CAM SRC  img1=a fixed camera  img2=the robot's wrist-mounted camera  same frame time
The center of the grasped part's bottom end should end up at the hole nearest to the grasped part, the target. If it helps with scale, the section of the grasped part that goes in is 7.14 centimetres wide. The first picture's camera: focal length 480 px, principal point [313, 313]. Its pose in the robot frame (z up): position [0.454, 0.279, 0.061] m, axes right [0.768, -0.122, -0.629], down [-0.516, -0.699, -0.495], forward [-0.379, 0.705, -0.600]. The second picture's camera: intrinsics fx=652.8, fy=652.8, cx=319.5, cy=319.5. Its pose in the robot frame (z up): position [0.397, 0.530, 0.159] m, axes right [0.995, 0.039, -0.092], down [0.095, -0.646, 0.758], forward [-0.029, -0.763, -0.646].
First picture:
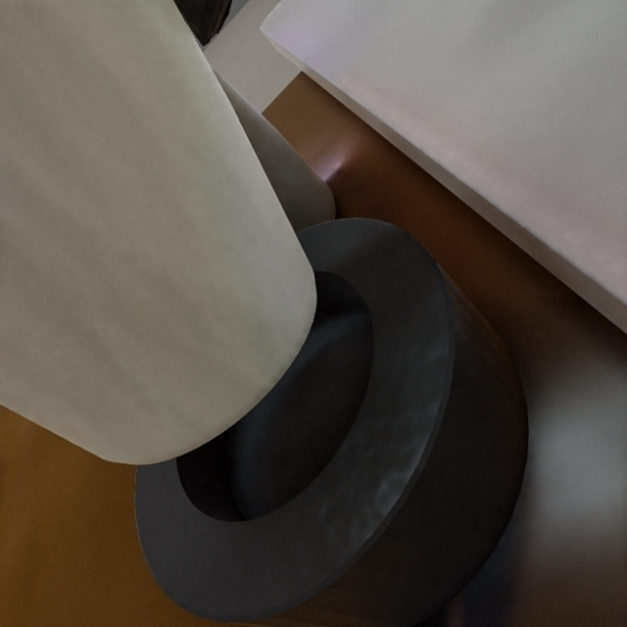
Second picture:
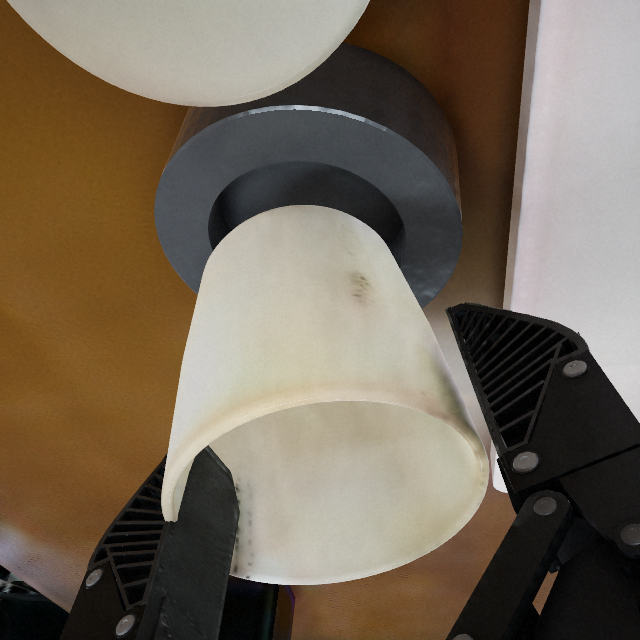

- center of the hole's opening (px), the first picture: [263, 381]
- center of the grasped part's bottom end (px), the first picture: [207, 351]
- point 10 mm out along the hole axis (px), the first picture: [237, 366]
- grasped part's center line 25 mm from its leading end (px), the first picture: [141, 280]
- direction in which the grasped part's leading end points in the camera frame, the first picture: [0.48, 0.69, 0.54]
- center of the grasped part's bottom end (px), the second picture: [299, 282]
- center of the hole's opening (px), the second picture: [306, 243]
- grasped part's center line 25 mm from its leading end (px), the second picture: [305, 329]
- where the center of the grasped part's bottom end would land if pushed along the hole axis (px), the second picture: [305, 244]
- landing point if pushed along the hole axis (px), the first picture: [262, 383]
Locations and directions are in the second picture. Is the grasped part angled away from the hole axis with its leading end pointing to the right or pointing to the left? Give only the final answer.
left
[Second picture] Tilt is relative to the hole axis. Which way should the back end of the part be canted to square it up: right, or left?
It should be canted left.
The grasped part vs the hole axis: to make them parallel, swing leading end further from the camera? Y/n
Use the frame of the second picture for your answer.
no
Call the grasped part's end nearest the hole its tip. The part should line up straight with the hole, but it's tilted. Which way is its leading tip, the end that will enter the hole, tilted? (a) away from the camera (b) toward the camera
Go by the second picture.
a
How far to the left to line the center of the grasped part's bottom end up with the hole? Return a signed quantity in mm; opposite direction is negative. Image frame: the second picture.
-0.4
